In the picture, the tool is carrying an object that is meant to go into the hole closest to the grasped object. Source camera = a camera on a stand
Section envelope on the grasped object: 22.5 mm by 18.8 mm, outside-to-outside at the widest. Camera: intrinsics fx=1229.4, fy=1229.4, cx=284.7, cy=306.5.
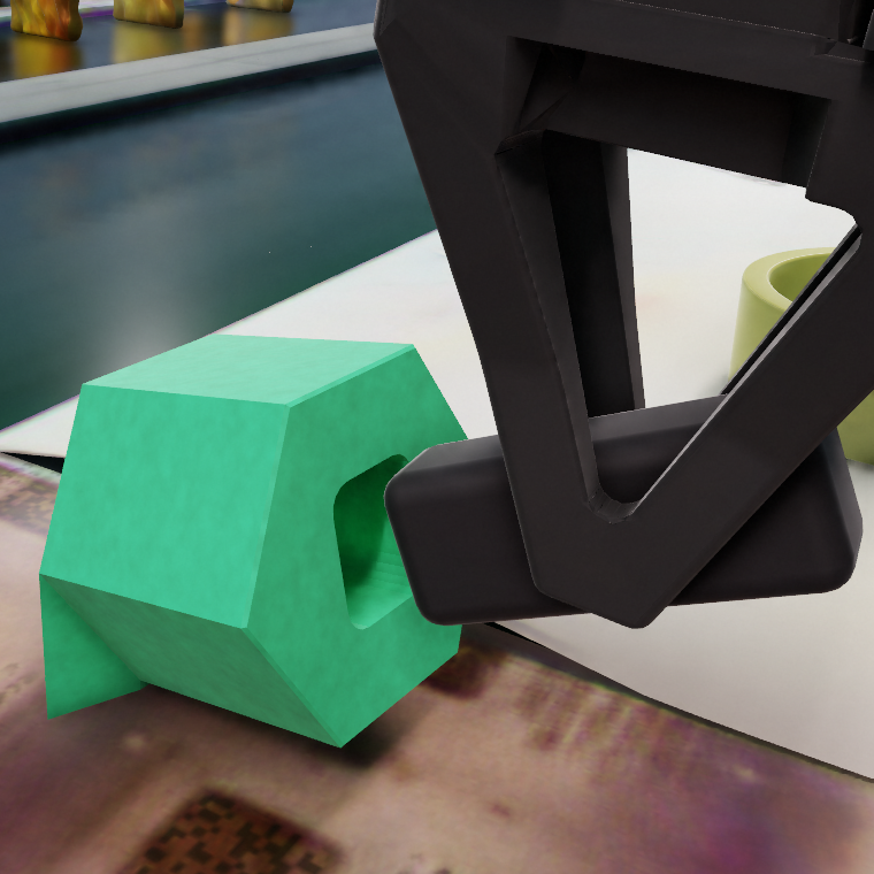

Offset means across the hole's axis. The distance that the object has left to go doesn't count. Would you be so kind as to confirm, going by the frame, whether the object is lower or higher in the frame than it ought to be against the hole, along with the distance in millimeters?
Higher, 2 mm
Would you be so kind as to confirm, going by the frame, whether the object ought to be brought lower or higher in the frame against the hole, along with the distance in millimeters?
Lower, 2 mm
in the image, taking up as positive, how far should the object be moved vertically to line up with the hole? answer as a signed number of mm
-2 mm
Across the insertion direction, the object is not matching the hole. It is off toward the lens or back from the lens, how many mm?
Toward the lens, 5 mm.
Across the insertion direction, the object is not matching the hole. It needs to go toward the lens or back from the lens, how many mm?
Back from the lens, 5 mm.
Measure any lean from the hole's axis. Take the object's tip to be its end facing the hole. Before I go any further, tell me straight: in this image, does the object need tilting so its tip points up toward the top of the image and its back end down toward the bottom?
Yes
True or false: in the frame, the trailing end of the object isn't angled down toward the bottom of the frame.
True
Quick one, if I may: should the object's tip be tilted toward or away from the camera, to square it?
Away
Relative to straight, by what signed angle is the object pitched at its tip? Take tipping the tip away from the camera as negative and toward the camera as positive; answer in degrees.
+6°
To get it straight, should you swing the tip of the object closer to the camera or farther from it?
farther
